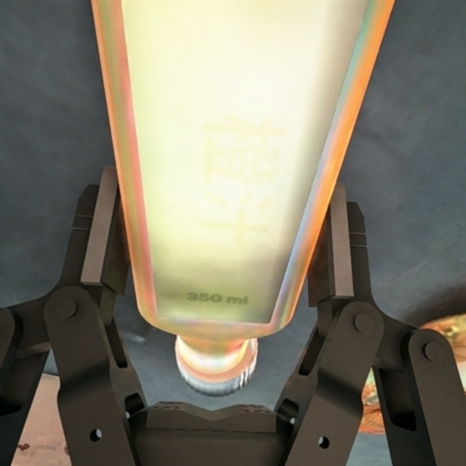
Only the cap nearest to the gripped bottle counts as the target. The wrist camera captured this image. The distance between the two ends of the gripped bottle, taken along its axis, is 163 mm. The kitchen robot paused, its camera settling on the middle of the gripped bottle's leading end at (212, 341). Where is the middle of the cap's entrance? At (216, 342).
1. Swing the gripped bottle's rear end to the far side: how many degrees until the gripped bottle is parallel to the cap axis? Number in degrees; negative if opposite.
0
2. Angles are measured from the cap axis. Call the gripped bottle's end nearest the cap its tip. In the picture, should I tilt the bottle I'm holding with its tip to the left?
No
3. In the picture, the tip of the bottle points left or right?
left
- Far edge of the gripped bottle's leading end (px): (212, 313)
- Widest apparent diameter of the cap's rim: 76 px
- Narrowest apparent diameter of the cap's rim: 67 px
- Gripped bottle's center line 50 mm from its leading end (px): (218, 271)
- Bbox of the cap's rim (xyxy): [178, 311, 253, 378]
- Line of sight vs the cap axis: 32°
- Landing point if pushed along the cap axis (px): (212, 342)
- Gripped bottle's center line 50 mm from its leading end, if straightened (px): (210, 271)
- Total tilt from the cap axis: 4°
